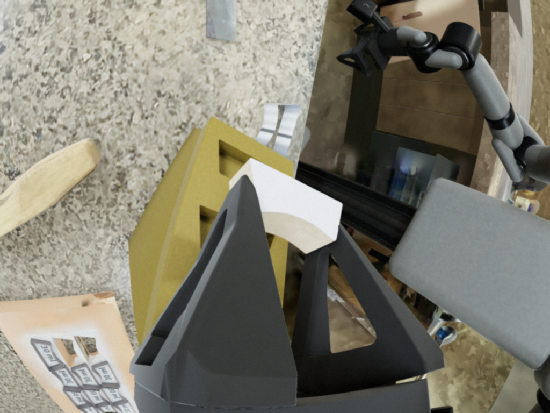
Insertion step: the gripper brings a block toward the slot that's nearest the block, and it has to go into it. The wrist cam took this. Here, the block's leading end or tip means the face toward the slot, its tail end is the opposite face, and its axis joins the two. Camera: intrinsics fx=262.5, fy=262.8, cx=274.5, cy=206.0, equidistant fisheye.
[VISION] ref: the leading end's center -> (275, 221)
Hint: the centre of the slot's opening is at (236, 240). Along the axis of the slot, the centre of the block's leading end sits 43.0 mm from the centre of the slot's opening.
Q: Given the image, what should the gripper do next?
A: Tilt the block's tail end 5.1° down in the image, pivoting on its leading end. Move the block 6.1 mm away from the camera. Then guide it straight in.
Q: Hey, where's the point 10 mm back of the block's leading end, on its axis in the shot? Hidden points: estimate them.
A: (289, 212)
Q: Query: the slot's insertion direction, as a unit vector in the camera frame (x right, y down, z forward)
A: [-0.61, 0.34, 0.71]
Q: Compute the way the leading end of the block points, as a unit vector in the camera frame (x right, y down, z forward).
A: [-0.56, 0.42, 0.71]
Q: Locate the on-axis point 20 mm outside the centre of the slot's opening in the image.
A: (255, 231)
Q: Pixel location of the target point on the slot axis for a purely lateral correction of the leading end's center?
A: (284, 217)
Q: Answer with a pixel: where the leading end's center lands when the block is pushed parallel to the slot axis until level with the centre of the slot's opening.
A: (228, 244)
